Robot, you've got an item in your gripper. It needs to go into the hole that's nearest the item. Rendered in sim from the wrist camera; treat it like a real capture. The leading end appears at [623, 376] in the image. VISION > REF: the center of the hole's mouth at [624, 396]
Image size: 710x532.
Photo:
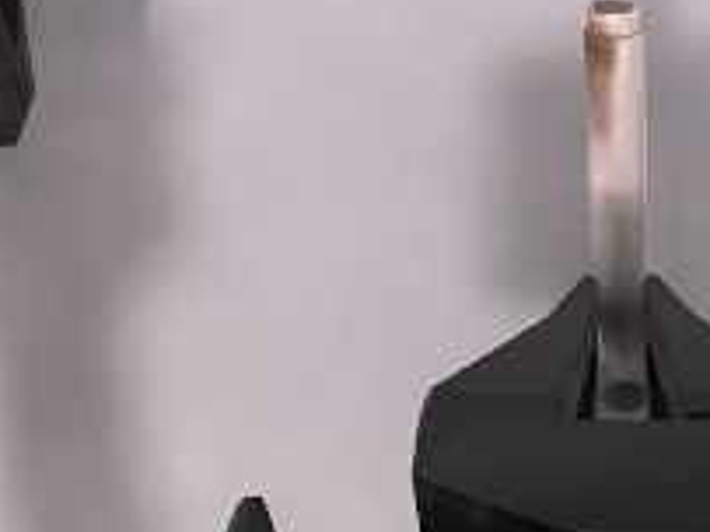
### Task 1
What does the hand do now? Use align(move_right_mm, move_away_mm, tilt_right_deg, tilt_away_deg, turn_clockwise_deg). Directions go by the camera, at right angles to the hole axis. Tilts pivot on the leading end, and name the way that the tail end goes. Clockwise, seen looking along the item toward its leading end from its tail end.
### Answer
align(0.0, -2.8, 0, 2, 0)
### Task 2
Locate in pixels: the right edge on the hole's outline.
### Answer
[648, 395]
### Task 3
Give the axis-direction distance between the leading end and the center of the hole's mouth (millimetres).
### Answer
4
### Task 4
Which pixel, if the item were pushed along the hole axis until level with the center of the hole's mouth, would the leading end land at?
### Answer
[623, 388]
